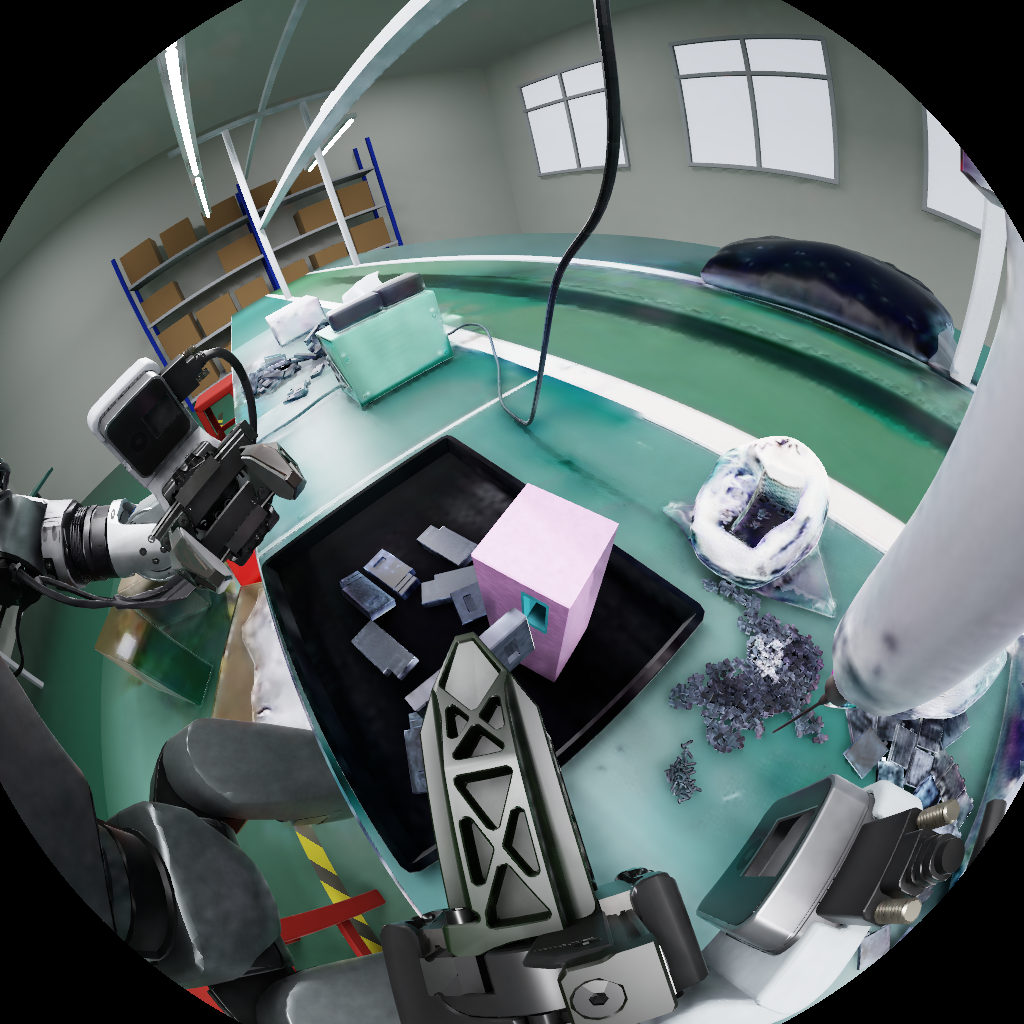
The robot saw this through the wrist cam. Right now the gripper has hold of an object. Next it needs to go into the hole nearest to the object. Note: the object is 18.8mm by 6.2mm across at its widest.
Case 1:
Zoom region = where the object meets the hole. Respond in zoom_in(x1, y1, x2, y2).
zoom_in(400, 560, 640, 800)
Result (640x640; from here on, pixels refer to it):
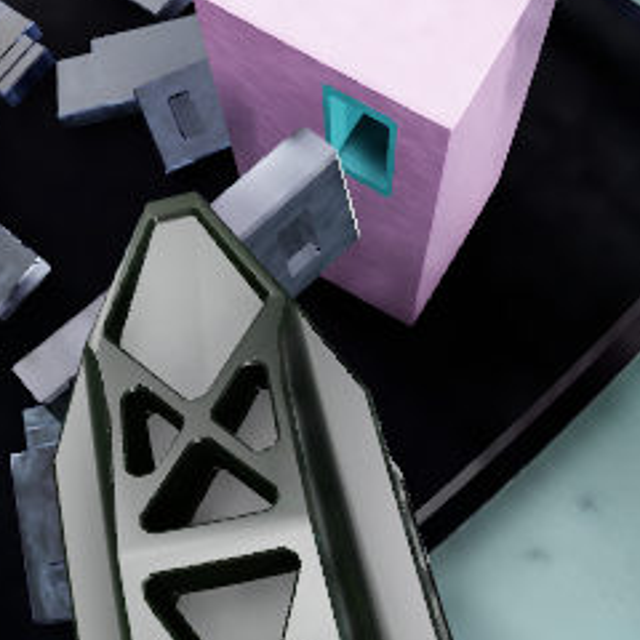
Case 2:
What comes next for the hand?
Tilt the object's back end 14° to the right, pivoting on its leading end. Twist it 14° clockwise, as seen from its back end. Shift the object 4.6 mm away from the viewer. Then push it straight in.
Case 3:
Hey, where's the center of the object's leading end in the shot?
[333, 183]
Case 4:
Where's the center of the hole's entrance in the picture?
[358, 145]
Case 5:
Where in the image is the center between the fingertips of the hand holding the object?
[192, 256]
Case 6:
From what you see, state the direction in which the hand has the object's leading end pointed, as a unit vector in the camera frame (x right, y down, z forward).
[0.72, -0.54, 0.45]
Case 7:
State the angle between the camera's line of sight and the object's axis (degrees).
73
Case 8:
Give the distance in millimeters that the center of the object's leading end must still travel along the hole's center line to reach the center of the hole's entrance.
7.4 mm
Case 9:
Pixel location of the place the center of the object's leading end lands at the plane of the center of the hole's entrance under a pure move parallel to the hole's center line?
[365, 134]
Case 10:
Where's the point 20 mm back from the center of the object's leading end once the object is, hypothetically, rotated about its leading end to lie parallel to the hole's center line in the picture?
[237, 323]
